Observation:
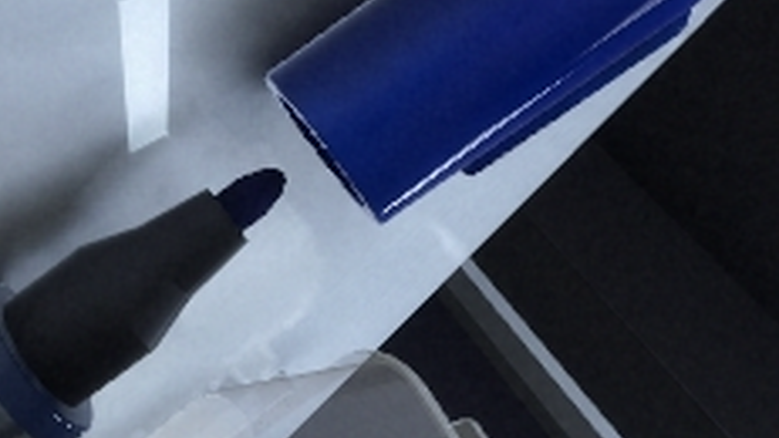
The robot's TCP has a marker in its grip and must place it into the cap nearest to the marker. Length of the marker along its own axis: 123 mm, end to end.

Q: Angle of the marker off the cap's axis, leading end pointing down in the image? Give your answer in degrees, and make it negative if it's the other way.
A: -1
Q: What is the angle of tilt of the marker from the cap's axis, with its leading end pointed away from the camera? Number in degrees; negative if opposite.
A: +5
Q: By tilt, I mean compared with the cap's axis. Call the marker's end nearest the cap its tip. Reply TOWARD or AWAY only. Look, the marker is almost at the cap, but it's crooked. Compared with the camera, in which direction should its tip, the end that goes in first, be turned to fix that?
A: TOWARD
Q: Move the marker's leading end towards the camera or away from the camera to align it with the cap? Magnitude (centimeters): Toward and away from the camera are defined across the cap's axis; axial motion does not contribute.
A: Unclear from this view: probably between 0.9 cm towards and 1.3 cm away. I'd look again from closer, or from another side.
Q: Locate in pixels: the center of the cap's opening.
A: [320, 150]
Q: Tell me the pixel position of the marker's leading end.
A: [284, 172]
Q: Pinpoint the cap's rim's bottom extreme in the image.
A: [364, 208]
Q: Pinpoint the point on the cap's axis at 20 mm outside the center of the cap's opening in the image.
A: [152, 269]
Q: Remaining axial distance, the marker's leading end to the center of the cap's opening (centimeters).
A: 0.4 cm
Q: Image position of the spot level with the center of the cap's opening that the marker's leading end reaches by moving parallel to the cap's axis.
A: [317, 149]
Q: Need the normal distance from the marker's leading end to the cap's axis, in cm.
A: 0.3 cm
